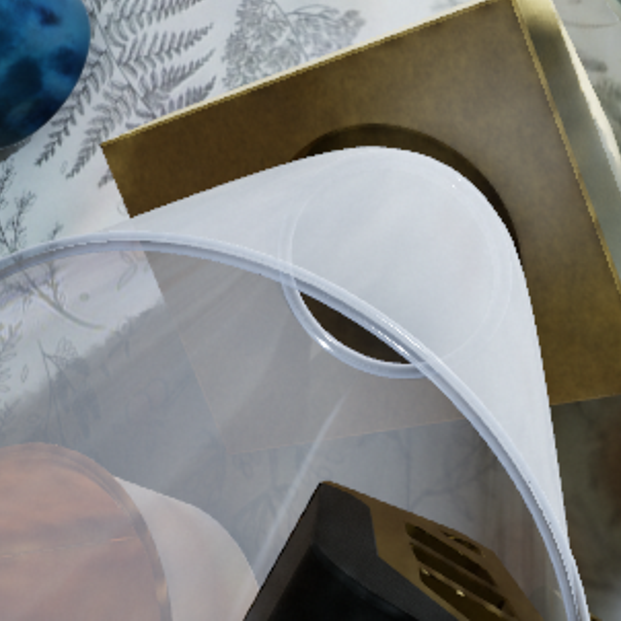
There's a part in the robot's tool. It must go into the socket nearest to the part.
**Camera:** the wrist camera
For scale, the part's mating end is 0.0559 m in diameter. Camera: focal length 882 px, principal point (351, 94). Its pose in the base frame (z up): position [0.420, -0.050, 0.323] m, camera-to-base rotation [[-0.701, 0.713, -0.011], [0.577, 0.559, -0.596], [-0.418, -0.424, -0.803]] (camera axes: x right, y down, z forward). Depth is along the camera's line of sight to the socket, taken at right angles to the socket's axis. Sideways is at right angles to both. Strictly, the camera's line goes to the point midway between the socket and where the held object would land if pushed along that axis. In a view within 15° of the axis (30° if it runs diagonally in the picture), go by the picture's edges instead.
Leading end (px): (392, 264)
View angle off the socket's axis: 30.6°

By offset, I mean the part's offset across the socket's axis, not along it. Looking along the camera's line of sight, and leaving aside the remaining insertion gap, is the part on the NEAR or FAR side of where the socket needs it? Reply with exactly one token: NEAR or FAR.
NEAR

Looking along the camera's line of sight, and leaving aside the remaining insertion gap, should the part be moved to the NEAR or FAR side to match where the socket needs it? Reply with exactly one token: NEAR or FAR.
FAR
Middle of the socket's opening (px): (386, 254)

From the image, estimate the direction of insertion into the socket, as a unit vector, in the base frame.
[-0.43, -0.45, -0.78]
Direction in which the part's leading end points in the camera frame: [0.27, -0.19, 0.94]

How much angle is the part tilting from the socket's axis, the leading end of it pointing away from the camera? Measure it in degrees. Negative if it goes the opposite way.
5.4
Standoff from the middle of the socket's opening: 8.5 mm
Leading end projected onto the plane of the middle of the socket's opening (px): (405, 248)

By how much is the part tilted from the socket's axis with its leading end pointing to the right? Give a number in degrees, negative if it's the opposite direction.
-3.7

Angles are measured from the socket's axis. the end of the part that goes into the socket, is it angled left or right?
left
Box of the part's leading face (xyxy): [279, 147, 514, 375]

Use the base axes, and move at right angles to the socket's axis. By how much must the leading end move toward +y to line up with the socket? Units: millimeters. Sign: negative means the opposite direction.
-2.5

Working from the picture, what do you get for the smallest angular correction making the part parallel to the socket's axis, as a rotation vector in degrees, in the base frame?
[3, 4, -4]
